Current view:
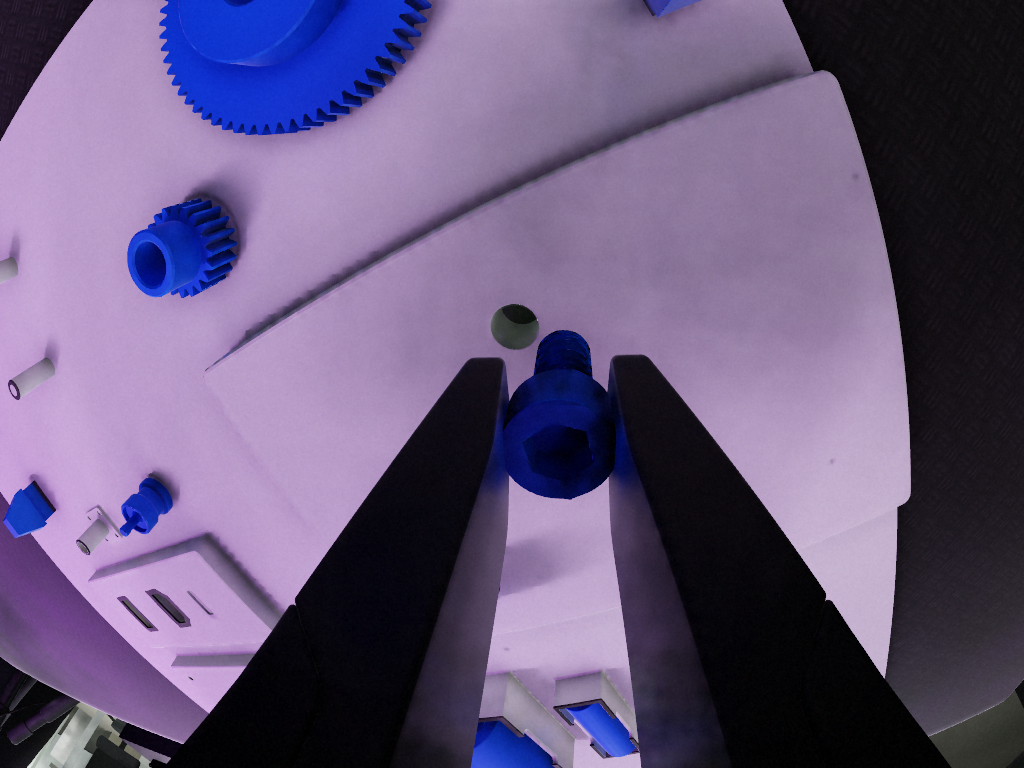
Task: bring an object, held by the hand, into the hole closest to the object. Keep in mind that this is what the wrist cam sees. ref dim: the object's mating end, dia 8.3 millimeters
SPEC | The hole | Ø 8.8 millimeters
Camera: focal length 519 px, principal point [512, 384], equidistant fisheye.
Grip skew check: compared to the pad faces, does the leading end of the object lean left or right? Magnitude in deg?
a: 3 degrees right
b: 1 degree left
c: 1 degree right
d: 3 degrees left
a
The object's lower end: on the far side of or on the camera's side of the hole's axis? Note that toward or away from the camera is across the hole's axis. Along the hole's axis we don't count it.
camera's side
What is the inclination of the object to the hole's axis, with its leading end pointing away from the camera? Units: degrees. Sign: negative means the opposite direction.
1
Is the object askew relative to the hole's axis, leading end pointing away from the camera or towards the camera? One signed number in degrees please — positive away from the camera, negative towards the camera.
1
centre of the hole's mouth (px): [514, 327]
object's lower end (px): [563, 353]
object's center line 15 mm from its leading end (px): [560, 398]
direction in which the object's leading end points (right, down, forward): [0.12, -0.44, 0.89]
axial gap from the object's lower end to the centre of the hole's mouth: 17.1 mm
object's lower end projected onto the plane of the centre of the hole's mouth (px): [565, 317]
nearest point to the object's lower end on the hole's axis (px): [502, 365]
